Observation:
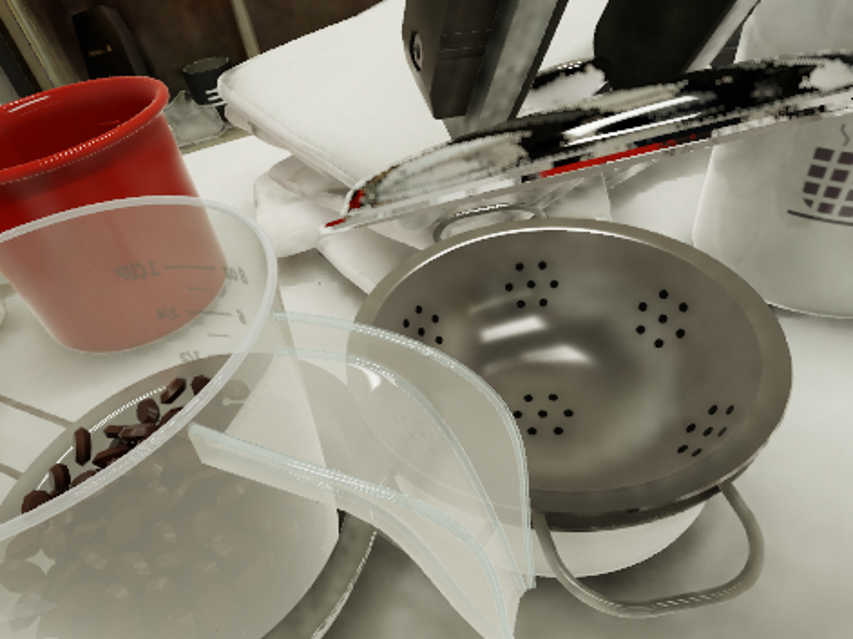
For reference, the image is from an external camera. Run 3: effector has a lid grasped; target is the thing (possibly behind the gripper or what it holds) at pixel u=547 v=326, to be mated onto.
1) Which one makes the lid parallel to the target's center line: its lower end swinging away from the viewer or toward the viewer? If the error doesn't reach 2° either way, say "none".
away
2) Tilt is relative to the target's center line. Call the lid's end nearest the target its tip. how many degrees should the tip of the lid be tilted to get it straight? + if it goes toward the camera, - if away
-28°
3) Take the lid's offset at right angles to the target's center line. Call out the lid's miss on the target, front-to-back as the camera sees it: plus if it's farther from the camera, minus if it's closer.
-3 mm
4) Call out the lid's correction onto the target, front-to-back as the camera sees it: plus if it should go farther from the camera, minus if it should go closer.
+3 mm
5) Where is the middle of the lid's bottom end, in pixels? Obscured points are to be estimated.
(574, 176)
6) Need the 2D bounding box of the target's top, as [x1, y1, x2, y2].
[344, 217, 794, 514]
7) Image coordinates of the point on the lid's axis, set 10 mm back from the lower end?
(566, 120)
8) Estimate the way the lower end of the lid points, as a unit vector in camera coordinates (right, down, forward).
[0.22, 0.95, 0.21]
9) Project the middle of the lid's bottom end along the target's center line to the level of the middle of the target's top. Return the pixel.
(562, 336)
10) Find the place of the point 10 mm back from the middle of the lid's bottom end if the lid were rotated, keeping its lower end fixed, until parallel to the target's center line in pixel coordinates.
(578, 123)
